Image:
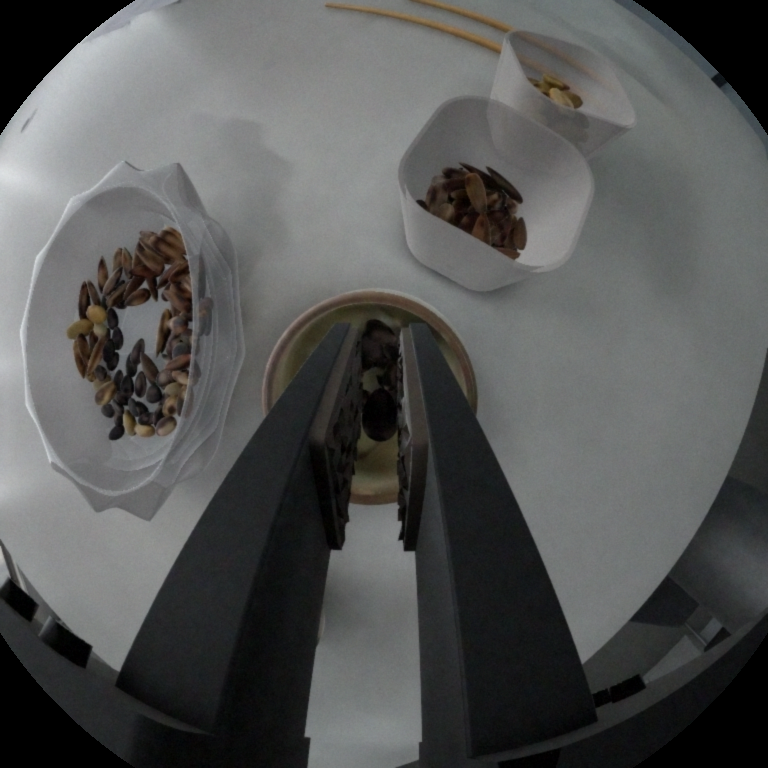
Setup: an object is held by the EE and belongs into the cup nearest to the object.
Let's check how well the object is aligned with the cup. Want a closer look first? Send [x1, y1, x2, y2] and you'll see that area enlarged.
[230, 230, 590, 590]
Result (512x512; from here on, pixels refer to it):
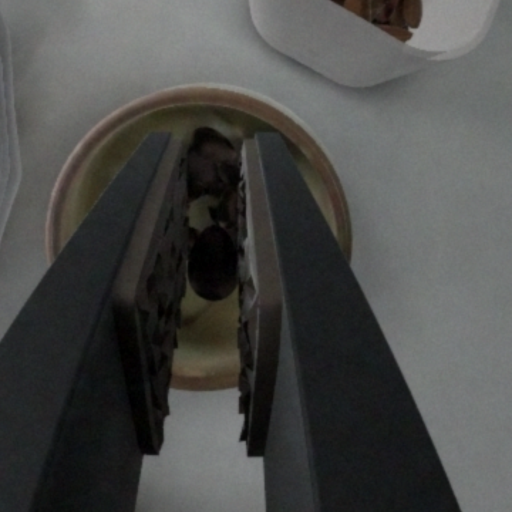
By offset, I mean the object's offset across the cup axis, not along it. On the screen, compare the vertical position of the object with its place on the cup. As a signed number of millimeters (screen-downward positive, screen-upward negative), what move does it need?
-2 mm
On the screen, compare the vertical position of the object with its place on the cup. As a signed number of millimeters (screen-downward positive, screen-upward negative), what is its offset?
+2 mm
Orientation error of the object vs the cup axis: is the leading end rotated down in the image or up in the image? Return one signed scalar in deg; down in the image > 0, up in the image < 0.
10
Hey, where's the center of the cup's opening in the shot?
(194, 248)
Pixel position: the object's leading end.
(214, 262)
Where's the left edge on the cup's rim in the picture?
(54, 246)
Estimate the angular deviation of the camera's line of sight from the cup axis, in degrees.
11
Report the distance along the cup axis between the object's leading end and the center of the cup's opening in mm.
Hard to tell from nearly end-on: about 0 to 7 mm. A look from the side would help.
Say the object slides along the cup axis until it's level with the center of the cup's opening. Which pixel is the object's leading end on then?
(215, 259)
